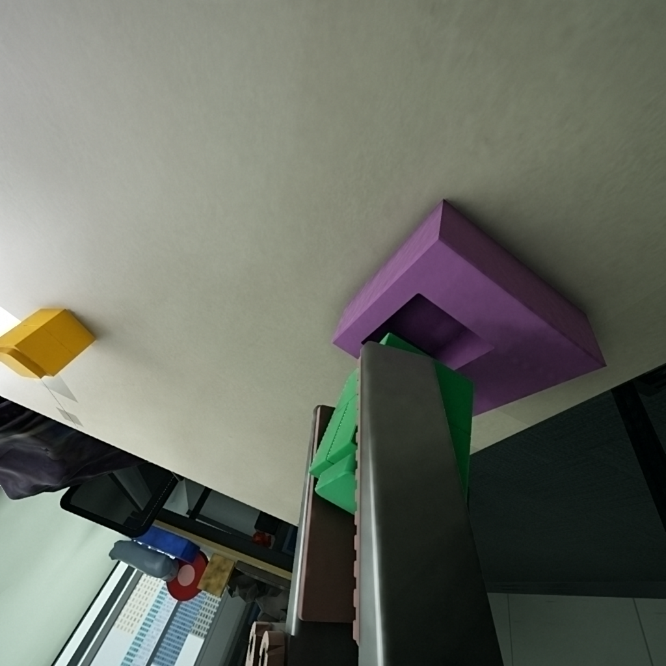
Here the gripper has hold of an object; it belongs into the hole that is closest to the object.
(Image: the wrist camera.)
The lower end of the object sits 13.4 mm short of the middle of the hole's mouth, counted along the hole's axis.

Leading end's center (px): [405, 380]
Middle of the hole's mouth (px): [422, 345]
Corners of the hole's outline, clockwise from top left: [360, 342], [418, 292], [495, 347], [425, 385]
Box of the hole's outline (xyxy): [360, 292, 495, 385]
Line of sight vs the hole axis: 45.6°
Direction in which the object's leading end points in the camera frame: [0.35, -0.66, 0.67]
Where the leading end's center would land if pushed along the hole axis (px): [409, 352]
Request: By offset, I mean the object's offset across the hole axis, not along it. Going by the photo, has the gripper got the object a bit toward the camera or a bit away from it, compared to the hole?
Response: A bit away from the camera, 4.9 mm.
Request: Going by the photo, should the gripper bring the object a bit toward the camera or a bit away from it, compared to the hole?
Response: A bit toward the camera, 4.9 mm.
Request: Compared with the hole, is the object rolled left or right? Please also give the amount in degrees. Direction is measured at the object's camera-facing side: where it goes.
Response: Left, 7.8°
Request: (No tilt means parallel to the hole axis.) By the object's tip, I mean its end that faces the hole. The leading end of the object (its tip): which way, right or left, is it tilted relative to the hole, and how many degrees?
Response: Right, 3.8°
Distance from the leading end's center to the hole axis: 6.4 mm
